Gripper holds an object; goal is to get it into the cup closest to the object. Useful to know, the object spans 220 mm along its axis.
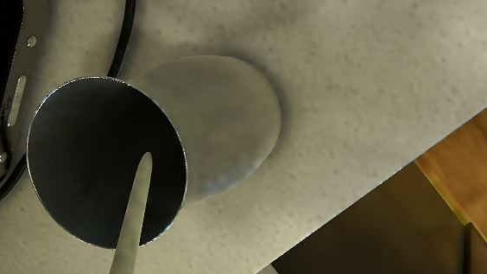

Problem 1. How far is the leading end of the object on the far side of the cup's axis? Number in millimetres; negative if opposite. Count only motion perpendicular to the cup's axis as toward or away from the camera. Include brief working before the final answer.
Leading end at (148, 154), cup at (104, 165)
Gap along the axis ≈ 21.7 mm
Pushed straight in, it lands at (171, 144)
Its miss has a component of 69.5 px closer to the camera
Scale that way ≈ 1.97 px/mm
Offset = 69.5 / 1.97 = 35.3 mm
Answer: -35.3

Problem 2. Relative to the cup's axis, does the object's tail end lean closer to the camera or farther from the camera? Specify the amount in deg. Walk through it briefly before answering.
Leading end at (148, 154)
50 mm back along its center line: (136, 202)
If it were straight, that would be at (78, 184)
The difference has a component of 38.2 px closer to the camera
At about 2.57 px/mm, that's 38.2 / 2.57 = 14.9 mm
Its tail end leans asin(14.9 / 50) = 17° that way, so its leading end points farther from the camera
Answer: 17° closer

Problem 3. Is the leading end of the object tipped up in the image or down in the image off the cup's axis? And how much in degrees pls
15° up

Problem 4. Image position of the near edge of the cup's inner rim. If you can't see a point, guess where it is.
(177, 134)

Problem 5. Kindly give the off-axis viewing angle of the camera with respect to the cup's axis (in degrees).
34

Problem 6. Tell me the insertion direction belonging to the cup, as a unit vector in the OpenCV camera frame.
[0.23, -0.25, 0.94]

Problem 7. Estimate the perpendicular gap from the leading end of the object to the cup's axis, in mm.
35.4
